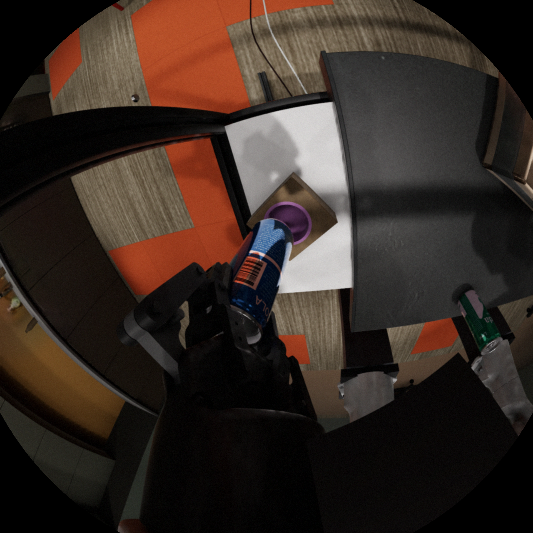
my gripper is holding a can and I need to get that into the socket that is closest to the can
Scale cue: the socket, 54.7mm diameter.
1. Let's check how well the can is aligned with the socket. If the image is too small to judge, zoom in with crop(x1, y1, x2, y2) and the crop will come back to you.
crop(190, 170, 370, 350)
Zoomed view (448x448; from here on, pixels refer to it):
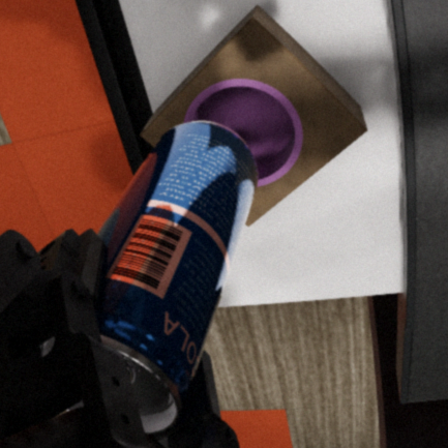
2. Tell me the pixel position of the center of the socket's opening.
[242, 135]
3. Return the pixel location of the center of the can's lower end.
[208, 162]
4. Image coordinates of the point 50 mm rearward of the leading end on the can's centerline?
[178, 224]
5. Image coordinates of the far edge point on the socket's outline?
[229, 179]
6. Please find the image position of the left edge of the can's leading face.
[163, 148]
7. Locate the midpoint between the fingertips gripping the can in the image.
[130, 314]
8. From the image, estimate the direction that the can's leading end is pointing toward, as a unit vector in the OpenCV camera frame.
[0.27, -0.63, 0.73]
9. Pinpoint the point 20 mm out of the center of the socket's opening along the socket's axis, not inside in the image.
[238, 152]
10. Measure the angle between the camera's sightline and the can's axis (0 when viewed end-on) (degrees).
34°
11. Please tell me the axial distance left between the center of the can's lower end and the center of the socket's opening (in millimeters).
24 mm
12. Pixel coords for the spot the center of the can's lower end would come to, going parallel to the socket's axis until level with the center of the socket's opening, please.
[215, 141]
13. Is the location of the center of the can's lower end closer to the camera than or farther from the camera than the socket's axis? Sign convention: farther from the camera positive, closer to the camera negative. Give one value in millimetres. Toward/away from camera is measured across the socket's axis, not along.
8
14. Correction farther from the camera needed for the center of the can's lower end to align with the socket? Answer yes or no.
No
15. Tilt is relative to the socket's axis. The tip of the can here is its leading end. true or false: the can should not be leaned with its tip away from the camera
false
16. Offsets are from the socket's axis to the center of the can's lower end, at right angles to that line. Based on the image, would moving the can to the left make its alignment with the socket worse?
Yes
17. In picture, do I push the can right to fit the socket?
Yes
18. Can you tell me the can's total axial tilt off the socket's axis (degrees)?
7°
